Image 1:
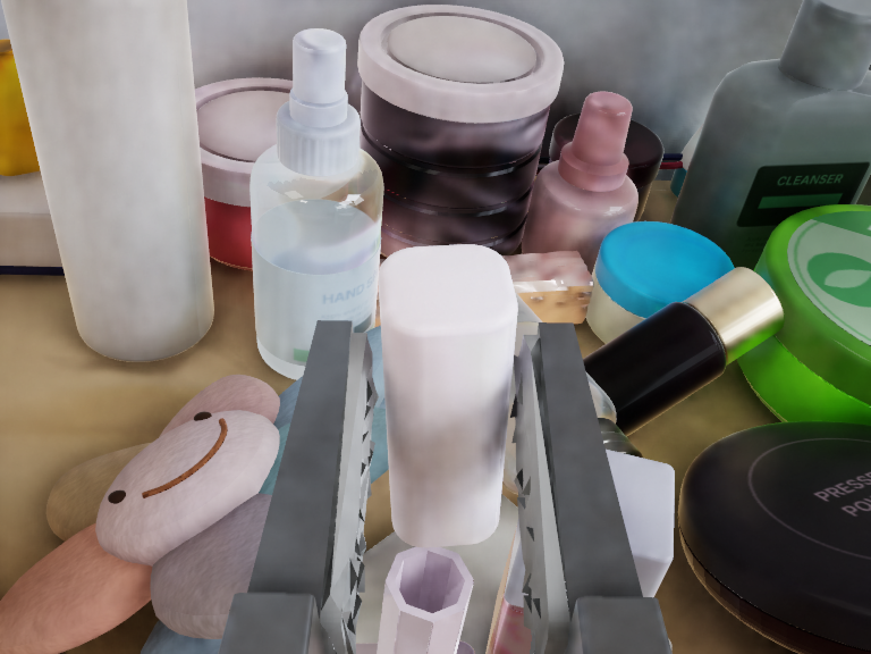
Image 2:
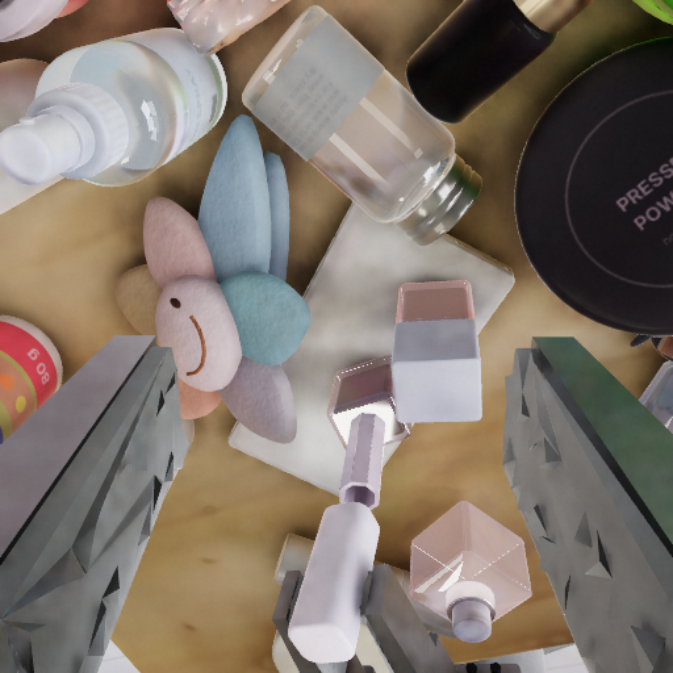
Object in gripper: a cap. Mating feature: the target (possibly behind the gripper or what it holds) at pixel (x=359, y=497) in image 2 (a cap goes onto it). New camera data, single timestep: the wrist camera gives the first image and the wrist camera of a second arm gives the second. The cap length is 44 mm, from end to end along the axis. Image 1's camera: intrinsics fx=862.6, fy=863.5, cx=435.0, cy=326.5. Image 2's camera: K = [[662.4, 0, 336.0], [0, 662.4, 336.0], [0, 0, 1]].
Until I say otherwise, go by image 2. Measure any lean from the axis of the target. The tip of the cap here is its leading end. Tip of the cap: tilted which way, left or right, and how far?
5° to the right
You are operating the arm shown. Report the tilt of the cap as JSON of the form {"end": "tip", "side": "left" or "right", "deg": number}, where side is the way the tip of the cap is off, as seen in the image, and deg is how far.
{"end": "tip", "side": "right", "deg": 5}
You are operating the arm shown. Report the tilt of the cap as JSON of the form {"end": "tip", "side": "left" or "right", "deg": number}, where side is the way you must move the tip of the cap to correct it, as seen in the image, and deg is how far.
{"end": "tip", "side": "left", "deg": 5}
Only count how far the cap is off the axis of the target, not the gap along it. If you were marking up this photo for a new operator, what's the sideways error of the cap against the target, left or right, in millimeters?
Left, 1.3 mm
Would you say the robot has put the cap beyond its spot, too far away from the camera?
No
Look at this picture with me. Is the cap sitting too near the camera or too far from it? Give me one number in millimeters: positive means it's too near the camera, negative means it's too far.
+4.0 mm
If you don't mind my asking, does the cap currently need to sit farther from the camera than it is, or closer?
farther
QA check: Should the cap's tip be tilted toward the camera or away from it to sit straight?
The tip should be tilted 3° away from the camera.
